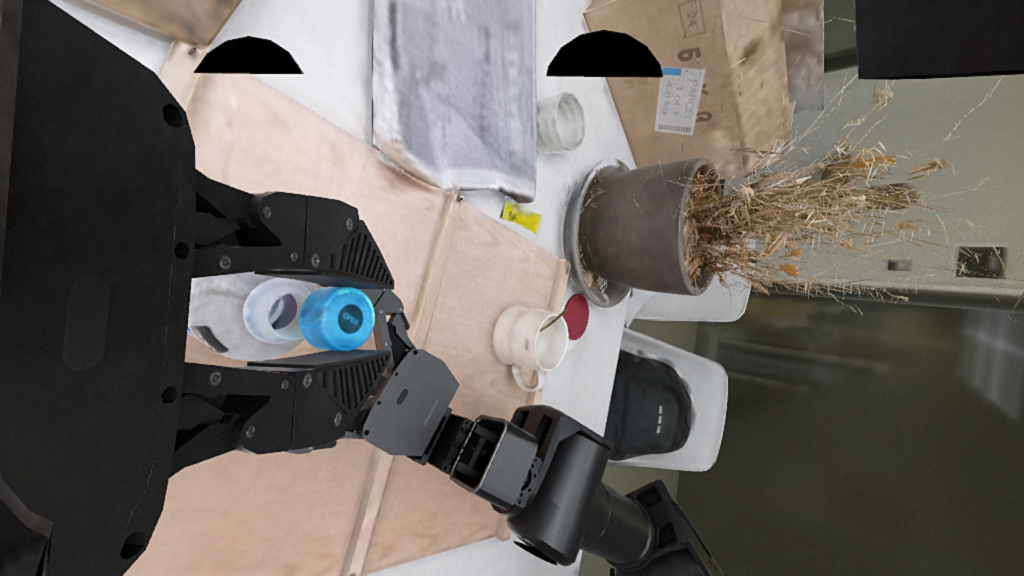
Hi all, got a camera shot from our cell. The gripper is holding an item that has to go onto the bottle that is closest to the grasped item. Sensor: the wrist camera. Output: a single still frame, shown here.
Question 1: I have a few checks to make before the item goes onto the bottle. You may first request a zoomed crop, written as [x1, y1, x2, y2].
[240, 230, 390, 380]
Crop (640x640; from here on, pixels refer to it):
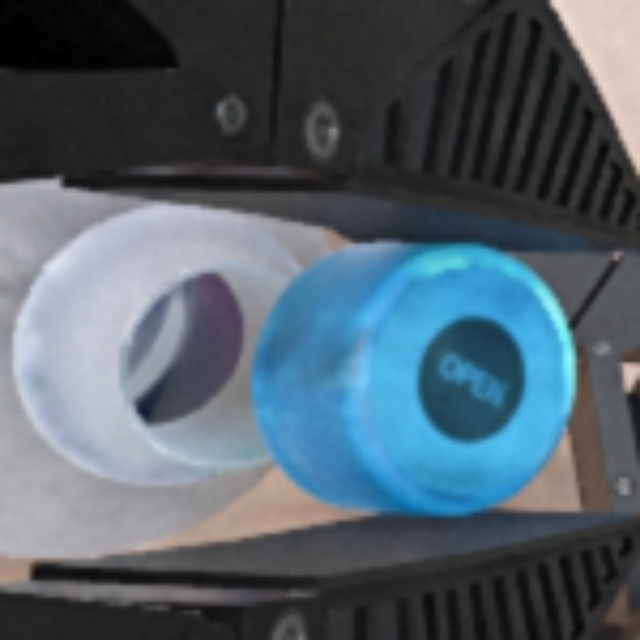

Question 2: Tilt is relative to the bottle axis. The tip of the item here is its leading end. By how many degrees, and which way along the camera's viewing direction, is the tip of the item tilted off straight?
7° toward the camera

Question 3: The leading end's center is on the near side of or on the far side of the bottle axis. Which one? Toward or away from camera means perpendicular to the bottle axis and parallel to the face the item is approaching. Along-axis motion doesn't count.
Far side

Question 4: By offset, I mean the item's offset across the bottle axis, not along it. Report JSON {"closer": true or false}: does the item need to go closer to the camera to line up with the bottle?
{"closer": true}

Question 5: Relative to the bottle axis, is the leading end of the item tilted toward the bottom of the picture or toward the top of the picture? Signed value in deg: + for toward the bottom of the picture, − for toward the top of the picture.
9

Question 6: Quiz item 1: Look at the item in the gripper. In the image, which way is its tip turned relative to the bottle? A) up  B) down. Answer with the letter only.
B
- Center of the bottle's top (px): [231, 363]
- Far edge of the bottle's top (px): [335, 393]
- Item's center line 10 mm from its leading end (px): [432, 378]
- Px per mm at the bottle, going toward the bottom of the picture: 9.1
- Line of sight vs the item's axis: 35°
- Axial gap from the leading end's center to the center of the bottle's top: 7.6 mm
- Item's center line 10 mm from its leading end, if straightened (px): [418, 387]
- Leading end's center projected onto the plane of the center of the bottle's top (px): [347, 367]
